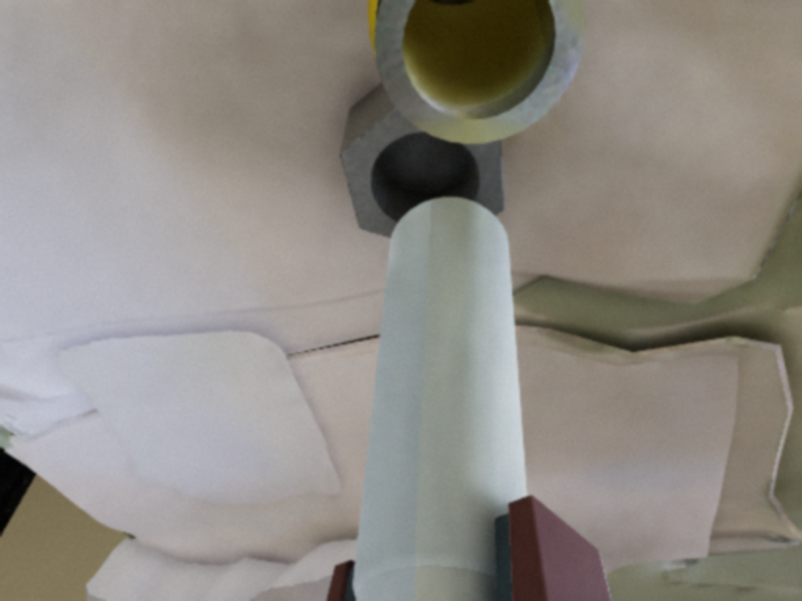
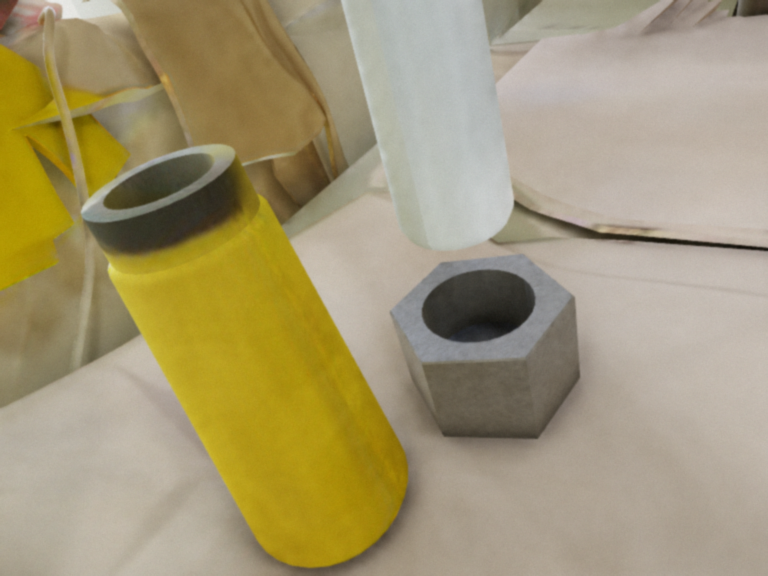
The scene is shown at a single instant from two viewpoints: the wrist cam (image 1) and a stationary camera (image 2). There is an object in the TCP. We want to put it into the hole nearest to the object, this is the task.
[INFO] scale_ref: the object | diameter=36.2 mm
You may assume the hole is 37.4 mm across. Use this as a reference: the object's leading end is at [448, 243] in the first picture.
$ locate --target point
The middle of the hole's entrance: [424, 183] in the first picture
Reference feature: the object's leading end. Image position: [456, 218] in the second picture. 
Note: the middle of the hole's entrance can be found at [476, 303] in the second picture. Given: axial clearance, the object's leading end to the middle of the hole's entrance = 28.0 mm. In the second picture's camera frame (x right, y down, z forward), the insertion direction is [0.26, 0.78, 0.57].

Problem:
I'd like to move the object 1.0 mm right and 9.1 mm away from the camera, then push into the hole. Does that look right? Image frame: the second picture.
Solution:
No. That move goes the wrong way. Tilt the object's tail end 4° away from the camera, pivoting on its leading end. Move the object 1.0 mm right and 9.1 mm toward the camera. Then push it straight in.
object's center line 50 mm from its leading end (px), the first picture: [446, 357]
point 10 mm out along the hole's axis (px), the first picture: [424, 198]
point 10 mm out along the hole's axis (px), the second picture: [472, 279]
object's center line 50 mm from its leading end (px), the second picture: [422, 57]
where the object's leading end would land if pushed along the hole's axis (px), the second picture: [470, 287]
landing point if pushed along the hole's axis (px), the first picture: [446, 196]
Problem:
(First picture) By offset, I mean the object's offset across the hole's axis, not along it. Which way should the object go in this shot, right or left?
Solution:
It should go left.
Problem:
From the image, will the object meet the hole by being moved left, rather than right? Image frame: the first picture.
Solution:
Yes
